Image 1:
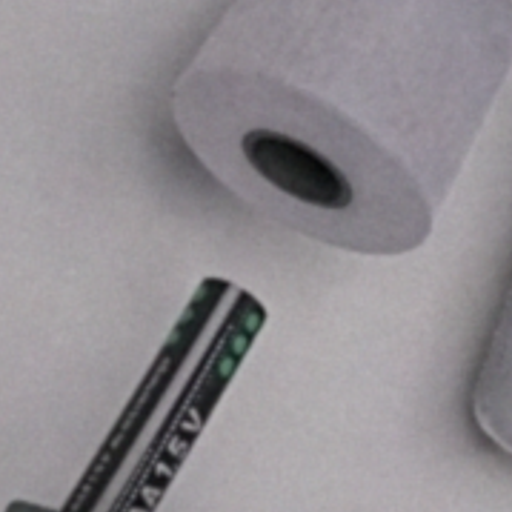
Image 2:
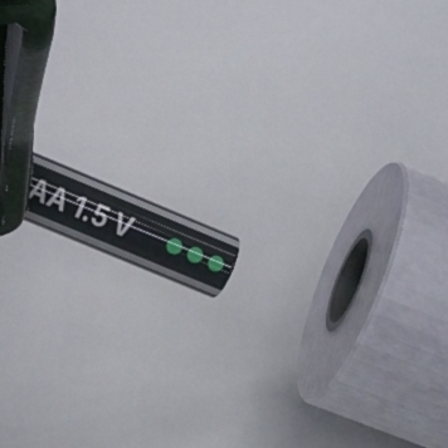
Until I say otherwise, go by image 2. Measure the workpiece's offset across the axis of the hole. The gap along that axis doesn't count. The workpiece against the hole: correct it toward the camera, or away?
toward the camera
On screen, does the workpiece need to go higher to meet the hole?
Yes
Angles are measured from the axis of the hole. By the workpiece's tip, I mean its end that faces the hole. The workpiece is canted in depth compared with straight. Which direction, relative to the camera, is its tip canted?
Away from the camera
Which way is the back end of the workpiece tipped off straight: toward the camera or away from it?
The back end is tipped toward the camera.
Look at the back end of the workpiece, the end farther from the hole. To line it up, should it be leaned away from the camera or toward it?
Away
